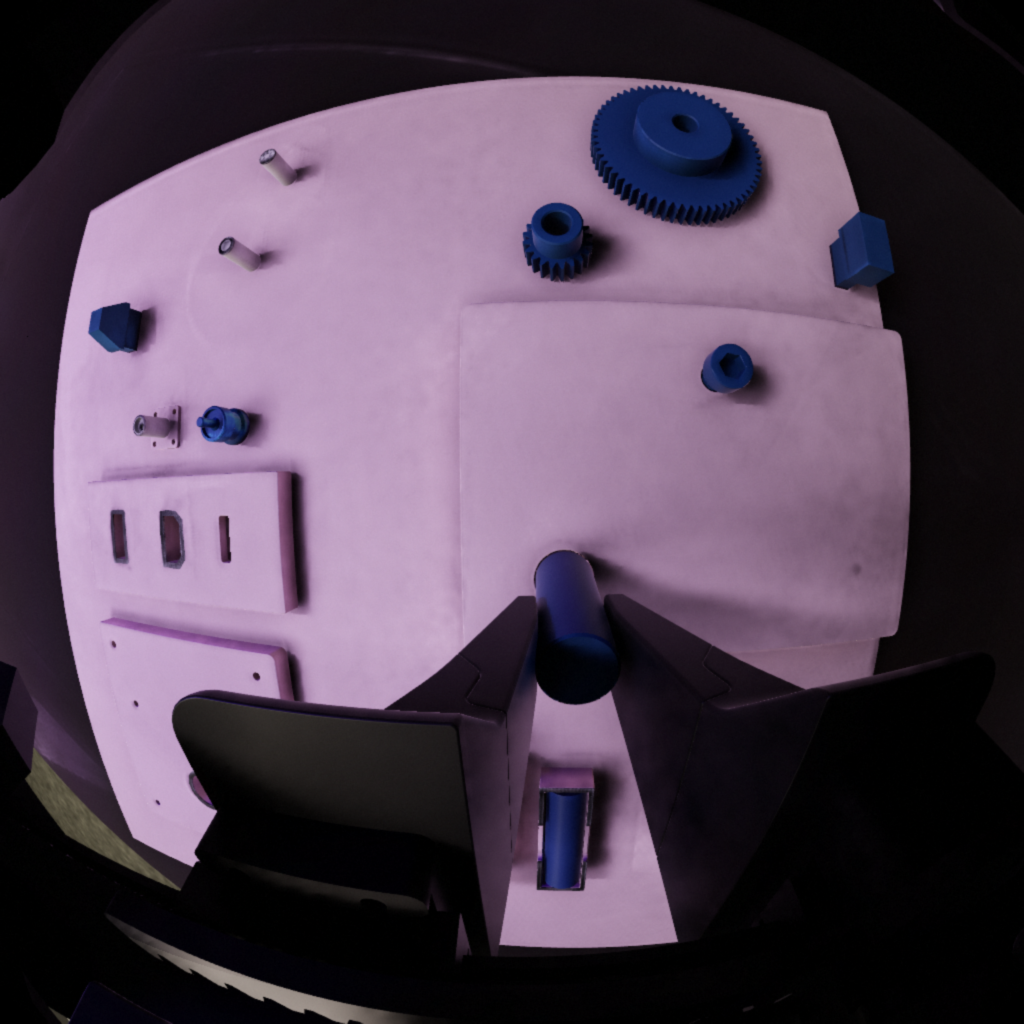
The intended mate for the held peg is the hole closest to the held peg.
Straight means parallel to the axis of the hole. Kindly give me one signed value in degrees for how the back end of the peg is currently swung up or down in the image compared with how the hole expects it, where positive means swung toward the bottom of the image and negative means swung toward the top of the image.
+9°
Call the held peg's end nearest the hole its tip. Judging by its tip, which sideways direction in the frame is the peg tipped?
Left
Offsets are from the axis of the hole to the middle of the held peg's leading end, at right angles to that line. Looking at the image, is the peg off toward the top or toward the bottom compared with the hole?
It's off toward the top of the image.
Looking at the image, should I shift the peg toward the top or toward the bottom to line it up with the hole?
Shift it toward the bottom of the image.
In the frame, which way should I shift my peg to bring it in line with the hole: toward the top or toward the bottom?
bottom
